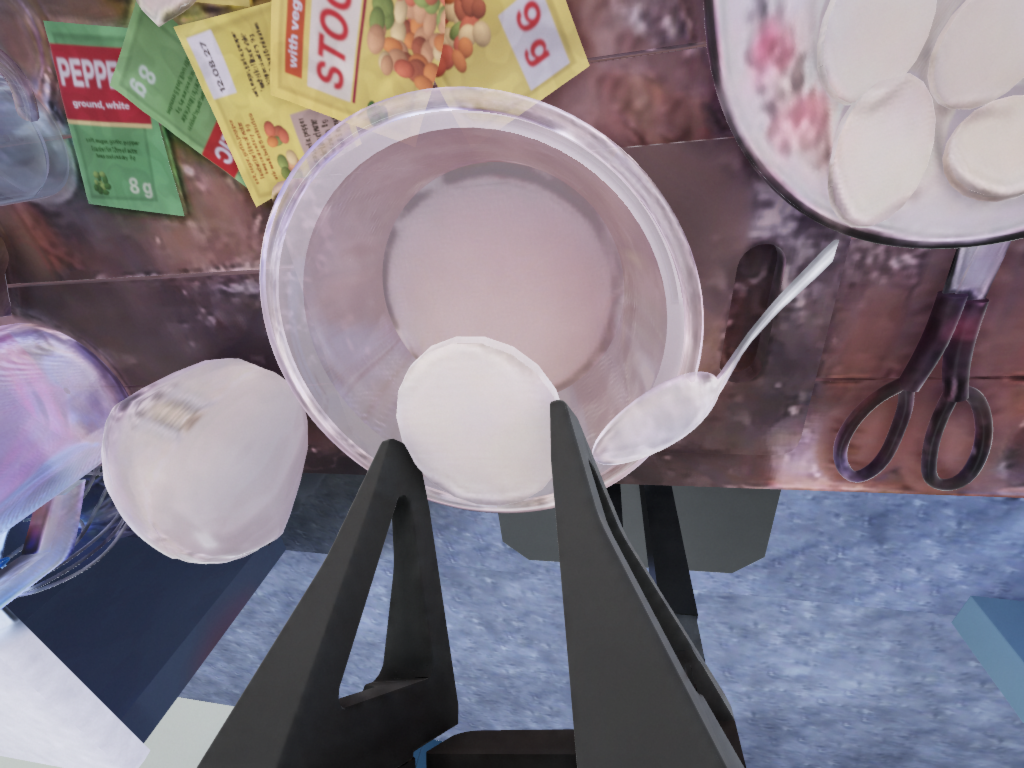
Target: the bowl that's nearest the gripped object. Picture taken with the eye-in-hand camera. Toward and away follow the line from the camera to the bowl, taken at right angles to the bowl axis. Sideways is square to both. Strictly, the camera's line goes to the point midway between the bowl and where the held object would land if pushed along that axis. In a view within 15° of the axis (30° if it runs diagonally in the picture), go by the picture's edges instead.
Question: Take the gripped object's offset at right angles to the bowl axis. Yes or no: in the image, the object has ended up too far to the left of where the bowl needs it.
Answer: No

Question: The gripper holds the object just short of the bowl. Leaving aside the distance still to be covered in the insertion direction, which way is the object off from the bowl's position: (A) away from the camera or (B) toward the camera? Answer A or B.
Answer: B

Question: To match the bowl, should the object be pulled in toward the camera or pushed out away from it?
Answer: Pushed out
